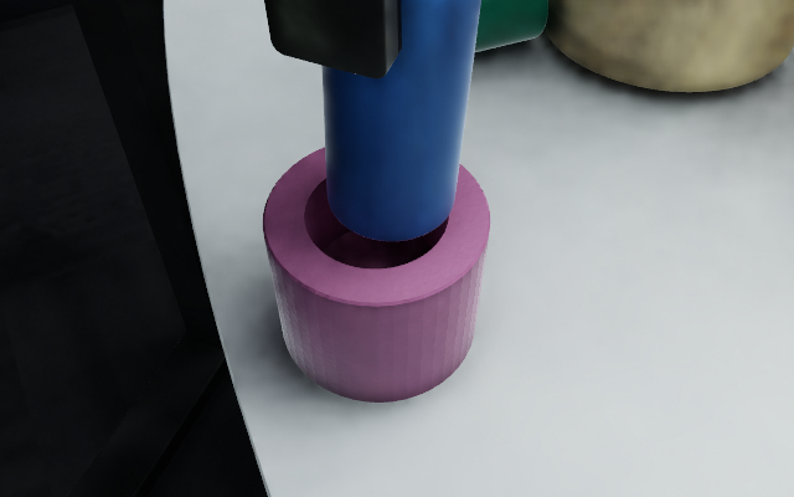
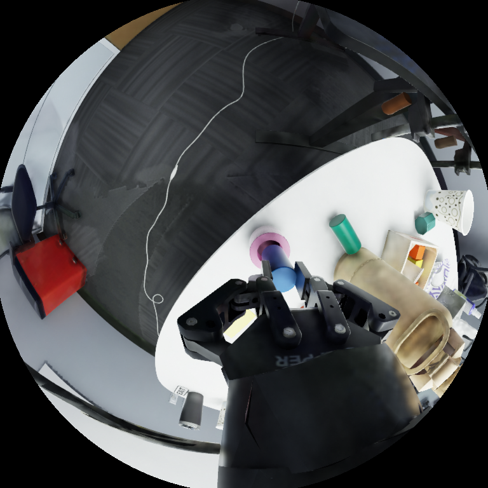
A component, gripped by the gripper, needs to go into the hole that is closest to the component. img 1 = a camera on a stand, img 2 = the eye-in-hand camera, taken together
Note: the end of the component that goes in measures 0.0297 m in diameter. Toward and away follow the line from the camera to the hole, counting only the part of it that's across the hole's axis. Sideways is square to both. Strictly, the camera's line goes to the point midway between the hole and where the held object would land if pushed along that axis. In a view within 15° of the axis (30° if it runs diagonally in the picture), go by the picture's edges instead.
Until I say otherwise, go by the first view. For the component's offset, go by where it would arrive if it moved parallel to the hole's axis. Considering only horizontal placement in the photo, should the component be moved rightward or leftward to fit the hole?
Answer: It should be moved leftward.

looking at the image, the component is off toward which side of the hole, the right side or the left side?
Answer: the right side

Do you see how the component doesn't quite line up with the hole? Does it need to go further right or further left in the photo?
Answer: It needs to go further left.

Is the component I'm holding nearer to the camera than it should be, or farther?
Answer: It's farther than it should be.

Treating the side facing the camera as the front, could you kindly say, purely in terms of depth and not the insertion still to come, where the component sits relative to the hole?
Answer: Behind it

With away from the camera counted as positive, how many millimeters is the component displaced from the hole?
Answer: 2.2 mm
